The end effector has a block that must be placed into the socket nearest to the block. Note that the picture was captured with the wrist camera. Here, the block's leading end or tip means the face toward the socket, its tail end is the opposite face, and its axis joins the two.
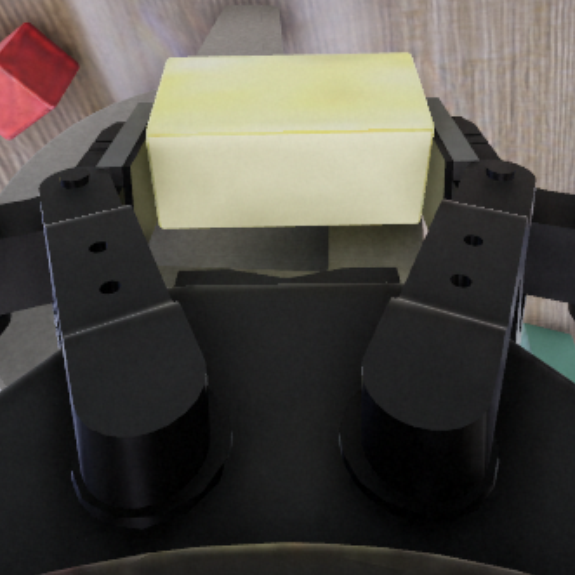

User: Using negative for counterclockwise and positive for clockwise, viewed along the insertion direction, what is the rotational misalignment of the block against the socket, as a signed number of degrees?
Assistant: -4°

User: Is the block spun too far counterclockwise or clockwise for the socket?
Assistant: Counterclockwise

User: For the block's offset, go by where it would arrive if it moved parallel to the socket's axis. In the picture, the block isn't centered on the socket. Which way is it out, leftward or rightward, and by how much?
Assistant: Rightward, 22 mm
